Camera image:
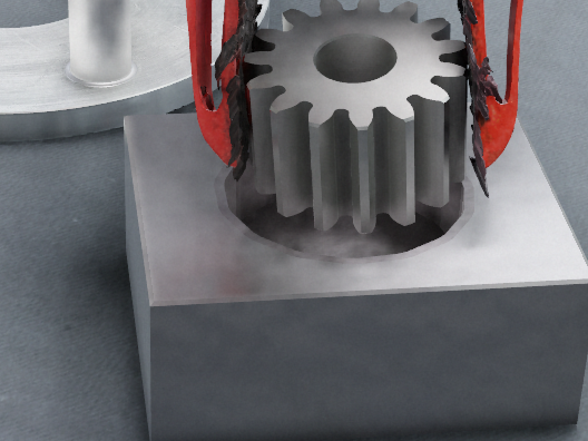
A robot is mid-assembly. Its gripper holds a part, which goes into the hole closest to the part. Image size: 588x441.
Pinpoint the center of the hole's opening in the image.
(344, 190)

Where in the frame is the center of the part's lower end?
(358, 163)

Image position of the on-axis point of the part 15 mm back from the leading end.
(356, 102)

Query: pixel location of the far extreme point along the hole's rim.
(348, 130)

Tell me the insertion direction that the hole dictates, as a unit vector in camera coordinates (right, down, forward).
[-0.04, 0.83, 0.56]

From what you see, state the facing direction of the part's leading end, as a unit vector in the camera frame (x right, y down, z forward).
[0.05, 0.74, 0.67]

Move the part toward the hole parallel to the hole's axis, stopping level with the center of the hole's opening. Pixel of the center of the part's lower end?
(357, 182)

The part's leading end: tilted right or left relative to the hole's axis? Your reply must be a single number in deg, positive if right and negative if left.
+4

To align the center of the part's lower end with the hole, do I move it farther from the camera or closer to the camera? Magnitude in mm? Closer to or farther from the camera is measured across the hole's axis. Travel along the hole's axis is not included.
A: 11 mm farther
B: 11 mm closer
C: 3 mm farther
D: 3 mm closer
D

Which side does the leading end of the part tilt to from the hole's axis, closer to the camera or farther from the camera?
Farther

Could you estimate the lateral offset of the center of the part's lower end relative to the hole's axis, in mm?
4
